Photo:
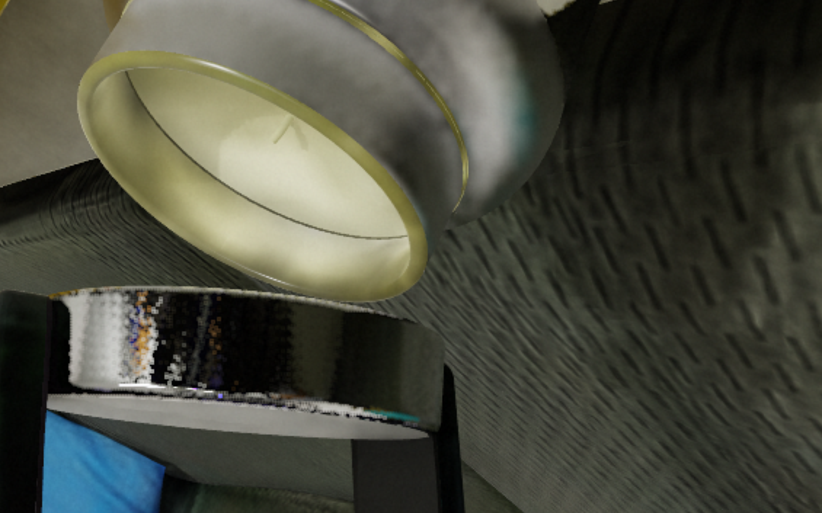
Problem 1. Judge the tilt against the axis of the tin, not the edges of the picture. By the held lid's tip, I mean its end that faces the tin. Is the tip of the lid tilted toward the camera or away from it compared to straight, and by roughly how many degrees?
Toward the camera, 5°
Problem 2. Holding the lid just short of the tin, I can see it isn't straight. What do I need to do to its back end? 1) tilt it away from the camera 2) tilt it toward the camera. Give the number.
2
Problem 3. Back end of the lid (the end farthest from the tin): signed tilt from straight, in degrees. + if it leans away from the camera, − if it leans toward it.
5°
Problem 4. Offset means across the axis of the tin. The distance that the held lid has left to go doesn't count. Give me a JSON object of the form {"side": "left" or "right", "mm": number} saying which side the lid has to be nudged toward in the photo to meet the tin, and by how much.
{"side": "left", "mm": 9.1}
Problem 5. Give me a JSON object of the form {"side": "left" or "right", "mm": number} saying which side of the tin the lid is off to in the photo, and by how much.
{"side": "right", "mm": 9.1}
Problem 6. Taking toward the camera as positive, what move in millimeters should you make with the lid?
2.9 mm
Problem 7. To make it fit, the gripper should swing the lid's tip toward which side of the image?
Right
